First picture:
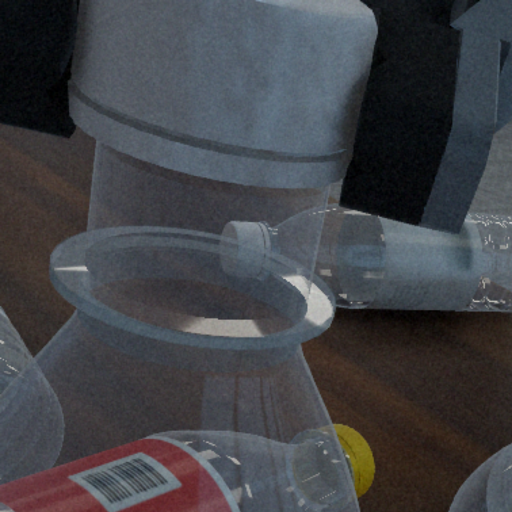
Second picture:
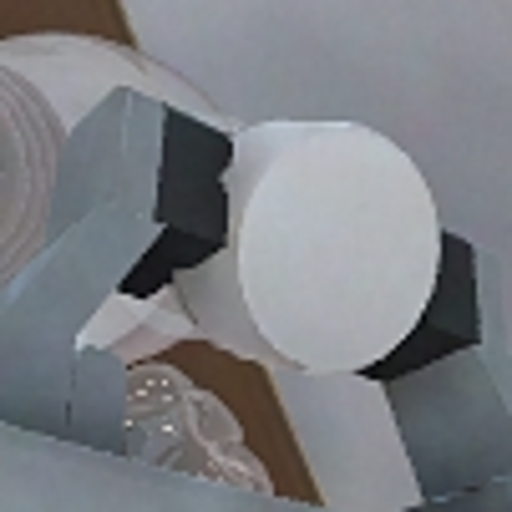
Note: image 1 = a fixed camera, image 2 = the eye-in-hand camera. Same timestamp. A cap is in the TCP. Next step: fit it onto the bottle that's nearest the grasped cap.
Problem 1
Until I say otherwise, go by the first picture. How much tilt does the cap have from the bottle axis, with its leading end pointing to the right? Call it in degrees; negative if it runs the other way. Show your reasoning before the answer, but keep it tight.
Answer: Leading end at (214, 138)
10 mm back along its center line: (228, 50)
If it were straight, that would be at (228, 50)
The difference has a component of 0.8 px to the right
At about 9.56 px/mm, that's 0.8 / 9.56 = 0.1 mm
Its back end leans asin(0.1 / 10) = 1° that way, so its leading end points to the left
So: -1
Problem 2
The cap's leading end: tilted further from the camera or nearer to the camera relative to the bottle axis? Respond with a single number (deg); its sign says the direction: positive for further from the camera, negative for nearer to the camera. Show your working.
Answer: If it were straight, the cap would be seen about 75° from end-on
It's seen about 75° from end-on
Its back end leans 75 - 75 = 0°
So: 0
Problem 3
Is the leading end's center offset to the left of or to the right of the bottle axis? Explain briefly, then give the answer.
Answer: Leading end at (214, 138), bottle at (200, 273)
Gap along the axis ≈ 16.5 mm
Pushed straight on, it lands at (194, 271)
Its miss has a component of 6.3 px to the left
Scale that way ≈ 8.69 px/mm
Offset = 6.3 / 8.69 = 0.7 mm
So: Left
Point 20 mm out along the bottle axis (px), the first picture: (225, 110)
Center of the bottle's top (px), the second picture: (203, 226)
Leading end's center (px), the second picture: (266, 240)
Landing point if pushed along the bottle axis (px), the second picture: (207, 230)
